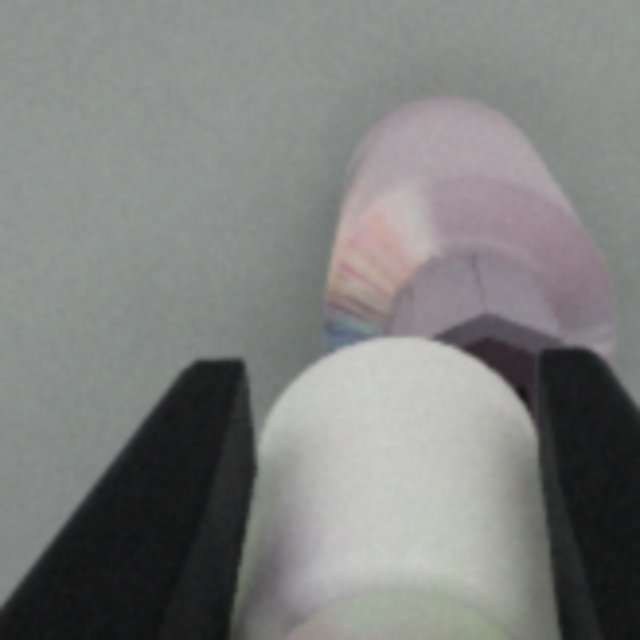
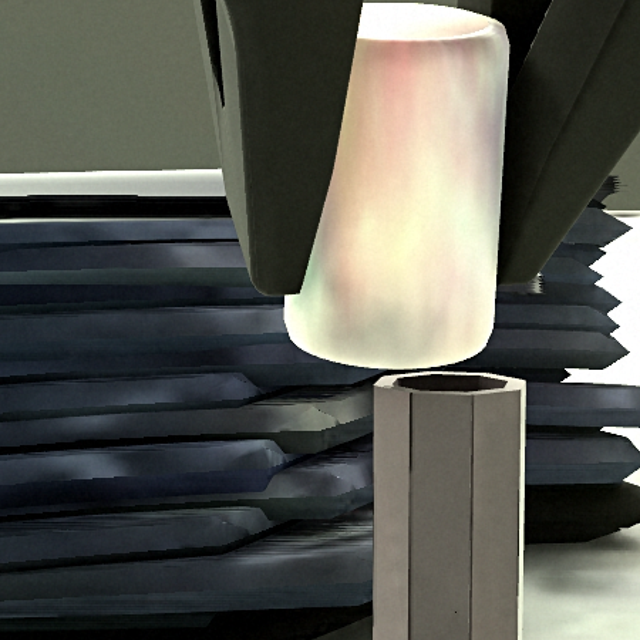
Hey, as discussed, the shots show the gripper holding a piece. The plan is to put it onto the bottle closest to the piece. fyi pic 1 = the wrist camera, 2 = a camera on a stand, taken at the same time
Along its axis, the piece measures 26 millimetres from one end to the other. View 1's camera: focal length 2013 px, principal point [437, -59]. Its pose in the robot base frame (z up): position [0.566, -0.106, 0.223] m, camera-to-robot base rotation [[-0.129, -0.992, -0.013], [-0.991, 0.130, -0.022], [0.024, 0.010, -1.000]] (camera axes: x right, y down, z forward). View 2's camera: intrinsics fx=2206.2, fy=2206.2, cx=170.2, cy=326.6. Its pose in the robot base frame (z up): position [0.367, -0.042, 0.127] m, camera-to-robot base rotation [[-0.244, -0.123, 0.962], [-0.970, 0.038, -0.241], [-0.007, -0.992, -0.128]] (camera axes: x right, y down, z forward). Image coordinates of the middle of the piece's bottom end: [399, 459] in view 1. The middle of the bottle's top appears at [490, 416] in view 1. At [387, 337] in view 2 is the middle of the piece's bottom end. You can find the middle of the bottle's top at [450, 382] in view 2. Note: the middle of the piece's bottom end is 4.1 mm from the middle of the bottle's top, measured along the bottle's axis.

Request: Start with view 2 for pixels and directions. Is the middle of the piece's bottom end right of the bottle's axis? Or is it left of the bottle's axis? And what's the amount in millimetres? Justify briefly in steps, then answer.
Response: Leading end at [387, 337], bottle at [450, 382]
Gap along the axis ≈ 4.1 mm
Pushed straight on, it lands at [387, 387]
Its miss has a component of 63.2 px left
Scale that way ≈ 12.34 px/mm
Offset = 63.2 / 12.34 = 5.1 mm
Final answer: 5.1 mm left
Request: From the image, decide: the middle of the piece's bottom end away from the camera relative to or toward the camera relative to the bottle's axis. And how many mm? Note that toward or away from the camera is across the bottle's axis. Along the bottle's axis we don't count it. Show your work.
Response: View 2: leading end at [387, 337], bottle at [450, 382]
View 1: leading end at [399, 459], bottle at [490, 416]
Let g be the gap along the axis, d the offset away from view 2's camera, and s the offset to the right in view 2
s ≈ -5.1 mm
In view 2 it looks 3.6 mm out along the axis: 0.99 g + 0.15 d = 3.6
In view 1 it looks 1.4 mm out along the axis: 0.24 g - 0.88 d + 0.4 s = 1.4
Solving: g = 4.1 mm, d = -2.8 mm
Final answer: 2.8 mm toward
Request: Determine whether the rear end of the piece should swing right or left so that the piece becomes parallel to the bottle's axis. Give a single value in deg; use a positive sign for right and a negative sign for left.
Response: -2
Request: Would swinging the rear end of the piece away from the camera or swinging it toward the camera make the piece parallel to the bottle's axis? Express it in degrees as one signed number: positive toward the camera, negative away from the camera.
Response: -12
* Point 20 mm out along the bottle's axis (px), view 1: [510, 511]
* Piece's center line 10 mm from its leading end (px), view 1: [398, 545]
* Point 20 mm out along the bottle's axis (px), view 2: [452, 138]
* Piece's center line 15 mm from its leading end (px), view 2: [394, 158]
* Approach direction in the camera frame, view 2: [0.01, 0.99, 0.13]
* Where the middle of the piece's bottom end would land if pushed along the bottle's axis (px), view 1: [399, 441]
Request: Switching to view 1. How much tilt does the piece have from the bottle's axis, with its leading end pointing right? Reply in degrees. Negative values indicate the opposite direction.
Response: +1
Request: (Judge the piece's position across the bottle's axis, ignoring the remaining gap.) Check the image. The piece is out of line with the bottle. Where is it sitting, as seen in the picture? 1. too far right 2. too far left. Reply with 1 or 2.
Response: 2
